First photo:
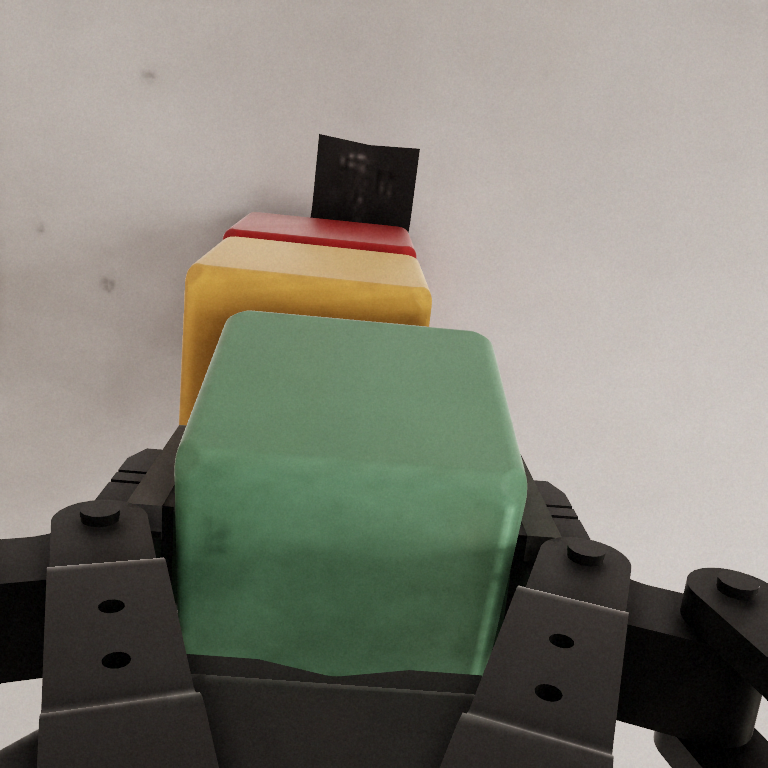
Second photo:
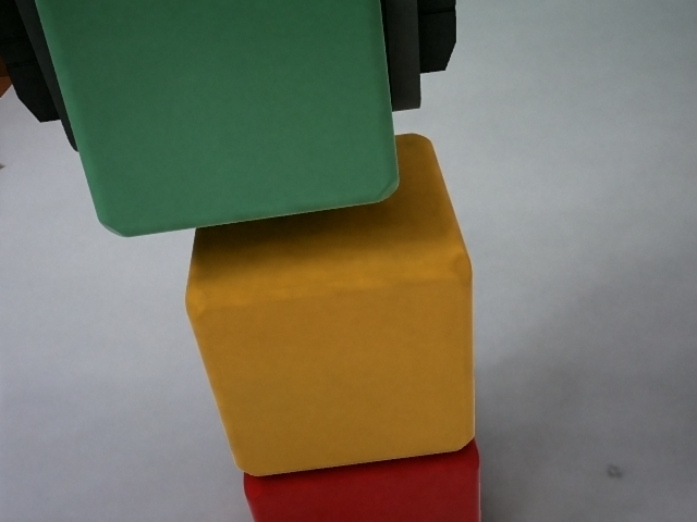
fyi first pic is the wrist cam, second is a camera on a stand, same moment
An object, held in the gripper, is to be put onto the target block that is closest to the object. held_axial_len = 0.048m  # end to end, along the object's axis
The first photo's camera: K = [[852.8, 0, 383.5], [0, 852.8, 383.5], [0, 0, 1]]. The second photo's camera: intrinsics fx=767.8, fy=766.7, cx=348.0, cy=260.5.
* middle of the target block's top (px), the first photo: (299, 397)
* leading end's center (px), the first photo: (350, 428)
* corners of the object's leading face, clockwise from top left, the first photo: (229, 305), (491, 328), (454, 534), (226, 516)
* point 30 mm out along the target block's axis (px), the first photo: (286, 453)
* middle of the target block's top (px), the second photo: (320, 202)
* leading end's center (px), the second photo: (259, 176)
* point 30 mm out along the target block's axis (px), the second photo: (296, 47)
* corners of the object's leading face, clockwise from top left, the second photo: (155, 156), (374, 125), (401, 203), (102, 245)
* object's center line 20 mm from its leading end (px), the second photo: (239, 67)
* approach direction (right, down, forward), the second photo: [0.11, 0.79, 0.61]
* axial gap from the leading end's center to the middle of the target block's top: 5 mm
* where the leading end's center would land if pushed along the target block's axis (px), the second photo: (264, 199)
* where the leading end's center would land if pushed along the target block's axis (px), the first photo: (351, 419)
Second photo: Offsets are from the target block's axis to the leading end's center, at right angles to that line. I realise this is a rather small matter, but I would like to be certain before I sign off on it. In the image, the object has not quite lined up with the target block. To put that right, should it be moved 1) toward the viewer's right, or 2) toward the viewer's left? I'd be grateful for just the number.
1
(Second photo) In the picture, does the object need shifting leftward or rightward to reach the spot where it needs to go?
It needs shifting rightward.
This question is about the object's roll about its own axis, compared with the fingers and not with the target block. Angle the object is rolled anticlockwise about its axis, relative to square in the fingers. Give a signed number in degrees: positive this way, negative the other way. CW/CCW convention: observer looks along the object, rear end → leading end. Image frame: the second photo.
-1
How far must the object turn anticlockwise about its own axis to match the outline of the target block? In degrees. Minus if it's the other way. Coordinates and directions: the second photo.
-1
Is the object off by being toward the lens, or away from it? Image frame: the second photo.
Away from the lens, 5 mm.
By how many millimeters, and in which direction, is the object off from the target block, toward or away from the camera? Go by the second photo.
5 mm away from the camera
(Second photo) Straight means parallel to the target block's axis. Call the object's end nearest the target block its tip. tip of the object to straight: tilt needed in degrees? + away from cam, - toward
+12°
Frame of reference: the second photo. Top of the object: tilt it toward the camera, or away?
Toward
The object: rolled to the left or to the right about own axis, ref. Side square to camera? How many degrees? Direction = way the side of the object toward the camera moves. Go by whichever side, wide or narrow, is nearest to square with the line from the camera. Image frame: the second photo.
6° left
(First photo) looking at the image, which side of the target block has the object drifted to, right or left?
right
